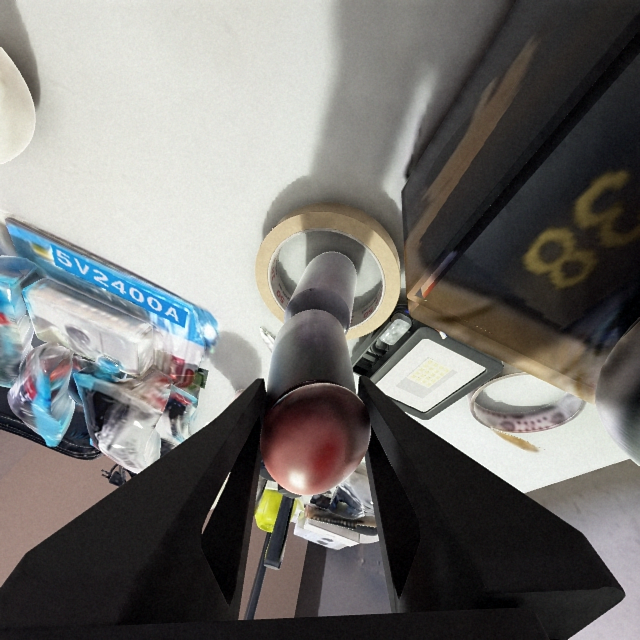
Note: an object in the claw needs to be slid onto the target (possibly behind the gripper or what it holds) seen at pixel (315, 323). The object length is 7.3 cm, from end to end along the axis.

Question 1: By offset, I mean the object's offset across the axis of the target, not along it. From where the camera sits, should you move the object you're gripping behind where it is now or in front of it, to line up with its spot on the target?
In front
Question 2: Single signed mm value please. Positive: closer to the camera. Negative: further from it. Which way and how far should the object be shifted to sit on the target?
5.2
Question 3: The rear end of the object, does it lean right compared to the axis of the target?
yes
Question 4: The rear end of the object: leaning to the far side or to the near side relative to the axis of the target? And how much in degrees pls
near side, 20°
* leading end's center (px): (309, 350)
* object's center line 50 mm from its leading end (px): (310, 412)
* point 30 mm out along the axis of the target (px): (303, 360)
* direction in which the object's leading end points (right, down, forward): [-0.05, -0.37, 0.93]
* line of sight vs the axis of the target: 41°
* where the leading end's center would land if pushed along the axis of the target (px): (315, 330)
